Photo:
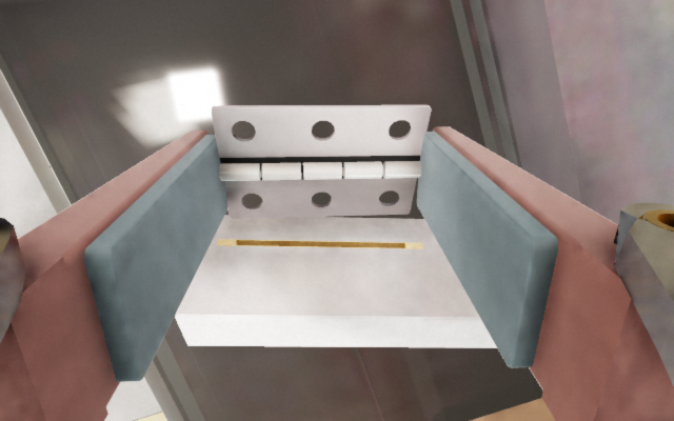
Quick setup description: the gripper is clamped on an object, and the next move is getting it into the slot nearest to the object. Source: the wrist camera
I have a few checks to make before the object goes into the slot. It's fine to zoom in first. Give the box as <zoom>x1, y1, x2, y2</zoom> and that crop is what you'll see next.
<zoom>160, 30, 440, 310</zoom>
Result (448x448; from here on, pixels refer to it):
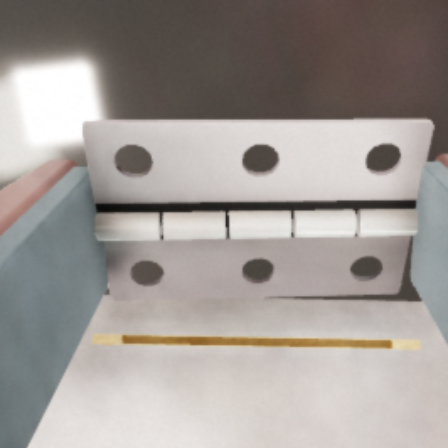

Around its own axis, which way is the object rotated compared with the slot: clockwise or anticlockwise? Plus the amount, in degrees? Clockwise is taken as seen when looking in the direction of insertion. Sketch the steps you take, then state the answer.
Across its leading end, its midline runs from (111, 299) to (398, 292)
Matched to the slot, that would run from (112, 292) to (400, 298)
So it's rolled about 4° anticlockwise
=> 4° anticlockwise

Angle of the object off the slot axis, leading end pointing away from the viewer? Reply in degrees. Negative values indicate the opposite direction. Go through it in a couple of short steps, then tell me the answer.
If it were straight, the object would be seen about 43° from end-on
It's seen about 47° from end-on
Its tail end leans 47 - 43 = 4° away from the viewer, so its leading end points toward the viewer
=> -4

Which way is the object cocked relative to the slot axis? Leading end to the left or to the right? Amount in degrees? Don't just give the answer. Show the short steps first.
Leading end at (257, 295)
30 mm back along its center line: (261, 140)
If it were straight, that would be at (261, 149)
The difference has a component of 0.7 px to the left
At about 7.14 px/mm, that's 0.7 / 7.14 = 0.1 mm
Its tail end leans asin(0.1 / 30) = 0° that way
=> 0°

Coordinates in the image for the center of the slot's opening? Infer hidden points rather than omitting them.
(257, 341)

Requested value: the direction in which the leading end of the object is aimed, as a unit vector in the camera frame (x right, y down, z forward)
[-0.04, 0.74, 0.67]

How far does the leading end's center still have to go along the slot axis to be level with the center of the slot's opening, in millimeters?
12.3 mm

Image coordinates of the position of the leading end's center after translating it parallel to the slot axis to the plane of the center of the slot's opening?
(256, 340)

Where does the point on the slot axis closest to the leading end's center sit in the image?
(259, 296)
